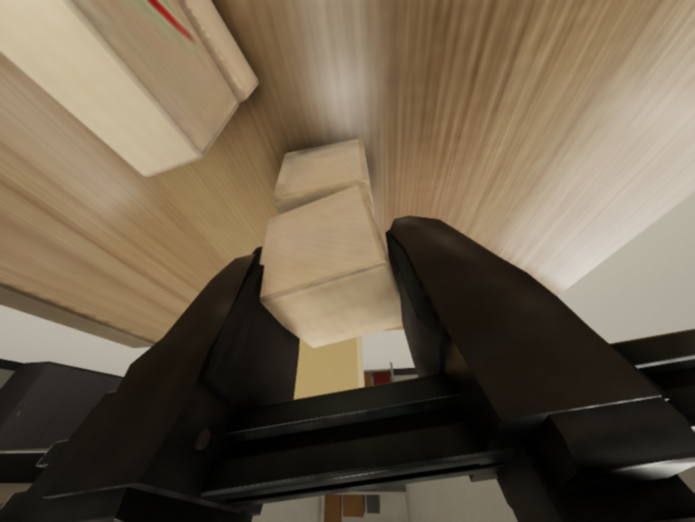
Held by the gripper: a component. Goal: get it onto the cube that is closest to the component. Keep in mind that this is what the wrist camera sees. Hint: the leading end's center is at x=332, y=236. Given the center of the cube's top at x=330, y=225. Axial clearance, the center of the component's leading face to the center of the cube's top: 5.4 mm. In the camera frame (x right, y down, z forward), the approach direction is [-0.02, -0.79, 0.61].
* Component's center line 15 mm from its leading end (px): x=335, y=269
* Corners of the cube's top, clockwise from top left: x=269, y=200, x=369, y=180, x=379, y=245, x=303, y=257
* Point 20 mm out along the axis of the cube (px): x=328, y=272
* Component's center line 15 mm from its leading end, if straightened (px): x=331, y=273
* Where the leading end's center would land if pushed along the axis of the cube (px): x=333, y=225
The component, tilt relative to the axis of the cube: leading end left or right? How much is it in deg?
4 degrees left
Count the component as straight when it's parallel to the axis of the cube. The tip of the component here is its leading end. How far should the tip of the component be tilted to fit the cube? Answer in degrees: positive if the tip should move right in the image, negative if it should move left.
+4°
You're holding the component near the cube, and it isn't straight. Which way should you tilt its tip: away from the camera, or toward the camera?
toward
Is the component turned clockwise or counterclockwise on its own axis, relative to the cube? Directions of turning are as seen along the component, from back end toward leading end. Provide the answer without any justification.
Counterclockwise
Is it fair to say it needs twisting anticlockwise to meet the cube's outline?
No
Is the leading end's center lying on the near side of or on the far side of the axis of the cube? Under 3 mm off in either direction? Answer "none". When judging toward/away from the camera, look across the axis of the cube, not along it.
none
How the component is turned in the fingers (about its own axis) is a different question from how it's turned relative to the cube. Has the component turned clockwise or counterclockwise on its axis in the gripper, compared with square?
Counterclockwise
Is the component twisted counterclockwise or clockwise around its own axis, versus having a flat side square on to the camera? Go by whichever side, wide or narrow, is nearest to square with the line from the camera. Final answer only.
Counterclockwise
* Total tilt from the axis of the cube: 7 degrees
